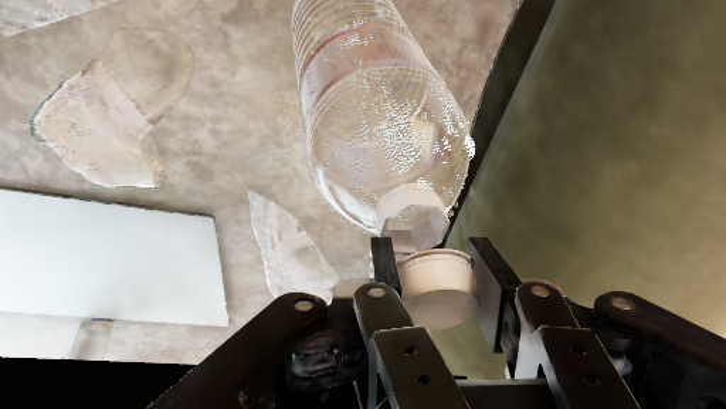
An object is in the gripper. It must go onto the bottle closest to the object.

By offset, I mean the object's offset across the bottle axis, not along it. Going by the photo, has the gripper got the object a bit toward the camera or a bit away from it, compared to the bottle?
A bit away from the camera, 10.8 mm.
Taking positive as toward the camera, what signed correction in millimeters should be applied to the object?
+10.8 mm
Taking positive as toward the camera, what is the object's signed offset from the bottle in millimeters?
-10.8 mm
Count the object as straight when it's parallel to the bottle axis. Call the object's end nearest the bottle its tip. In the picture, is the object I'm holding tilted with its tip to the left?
No
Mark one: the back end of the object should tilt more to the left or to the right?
right
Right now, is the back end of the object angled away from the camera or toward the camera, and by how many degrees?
Away from the camera, 6 degrees
